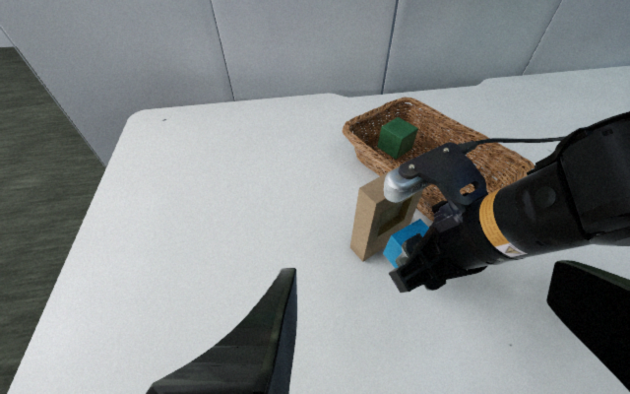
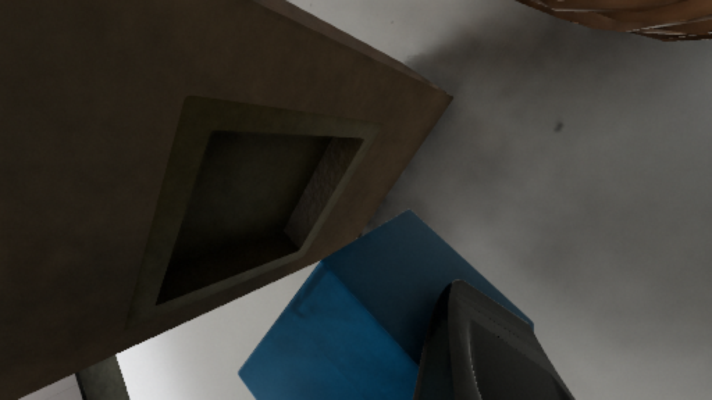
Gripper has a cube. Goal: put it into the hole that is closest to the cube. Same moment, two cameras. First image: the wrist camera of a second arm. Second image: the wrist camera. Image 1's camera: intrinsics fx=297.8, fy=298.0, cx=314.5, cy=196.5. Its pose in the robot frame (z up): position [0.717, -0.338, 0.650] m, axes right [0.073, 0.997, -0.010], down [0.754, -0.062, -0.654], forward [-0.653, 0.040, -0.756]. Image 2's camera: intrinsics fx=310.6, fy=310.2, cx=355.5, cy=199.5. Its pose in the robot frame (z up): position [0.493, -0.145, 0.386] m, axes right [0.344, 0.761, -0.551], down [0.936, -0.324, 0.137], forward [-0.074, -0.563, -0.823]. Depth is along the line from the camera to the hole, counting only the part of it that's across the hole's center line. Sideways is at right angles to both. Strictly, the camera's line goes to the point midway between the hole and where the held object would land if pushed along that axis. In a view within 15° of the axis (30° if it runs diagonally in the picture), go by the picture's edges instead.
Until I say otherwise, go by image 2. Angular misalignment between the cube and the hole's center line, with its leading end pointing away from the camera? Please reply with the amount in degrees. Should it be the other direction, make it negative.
-5

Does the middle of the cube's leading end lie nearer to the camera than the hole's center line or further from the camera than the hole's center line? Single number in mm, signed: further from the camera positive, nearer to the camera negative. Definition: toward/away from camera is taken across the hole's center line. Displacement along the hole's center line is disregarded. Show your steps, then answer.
Image 2: leading end at (331,282), hole at (271,212)
Image 1: leading end at (400,236), hole at (394,217)
Let g be the gap along the axis, d the offset away from image 2's camera, and s the offset to the right in image 2
s ≈ -0.6 mm
In image 2 it looks 27.0 mm out along the axis: 0.87 g + 0.49 d = 27.0
In image 1 it looks 12.7 mm across the axis (down is positive): 0.98 d - 0.22 s = 12.7
Solving: g = 23.8 mm, d = 12.8 mm
Final answer: 12.8
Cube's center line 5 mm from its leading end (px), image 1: (403,239)
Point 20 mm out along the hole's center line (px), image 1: (405,227)
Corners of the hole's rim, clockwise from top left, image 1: (383,214), (412,195), (404,219), (376,237)
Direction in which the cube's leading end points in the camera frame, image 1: [-0.52, -0.69, 0.50]
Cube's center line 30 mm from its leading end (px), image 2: (404,363)
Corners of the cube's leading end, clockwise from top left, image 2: (320,258), (409,207), (336,293), (235,373)
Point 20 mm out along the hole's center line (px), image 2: (315,262)
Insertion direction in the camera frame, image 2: [-0.68, -0.64, 0.35]
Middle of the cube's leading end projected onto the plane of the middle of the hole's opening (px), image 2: (283,228)
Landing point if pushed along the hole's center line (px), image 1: (388,224)
